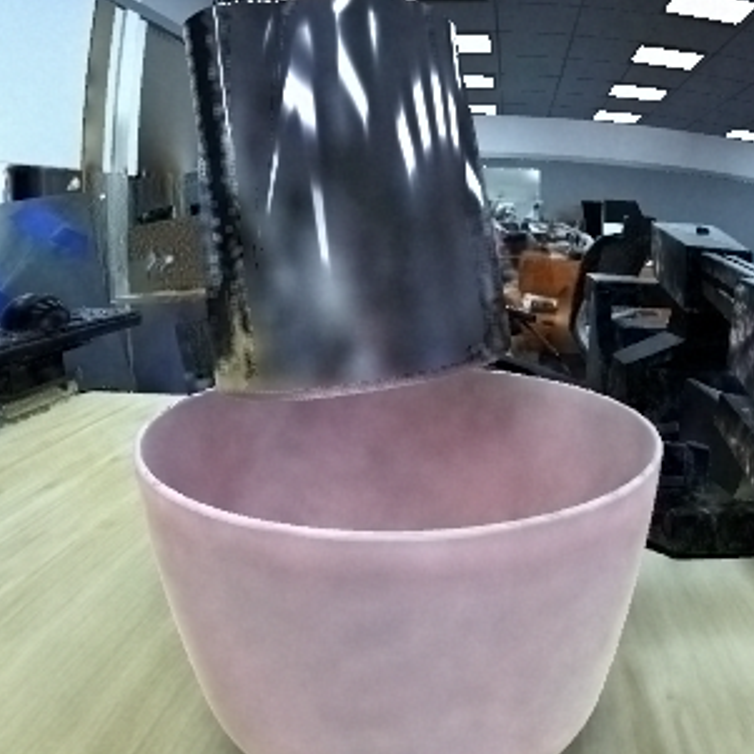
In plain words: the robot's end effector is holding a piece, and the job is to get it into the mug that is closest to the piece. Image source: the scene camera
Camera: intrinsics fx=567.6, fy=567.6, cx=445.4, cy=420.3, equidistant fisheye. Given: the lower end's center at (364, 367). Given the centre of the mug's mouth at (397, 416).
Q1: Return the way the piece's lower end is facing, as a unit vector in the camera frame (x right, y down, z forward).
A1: [0.12, 0.96, 0.25]

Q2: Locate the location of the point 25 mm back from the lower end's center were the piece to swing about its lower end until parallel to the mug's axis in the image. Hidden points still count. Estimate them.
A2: (363, 269)

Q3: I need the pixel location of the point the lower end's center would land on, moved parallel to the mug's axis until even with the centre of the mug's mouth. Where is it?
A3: (364, 404)

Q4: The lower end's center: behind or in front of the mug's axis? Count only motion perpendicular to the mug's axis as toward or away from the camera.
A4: Behind

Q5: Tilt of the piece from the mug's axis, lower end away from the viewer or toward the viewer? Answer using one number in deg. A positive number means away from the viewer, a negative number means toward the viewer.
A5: -4
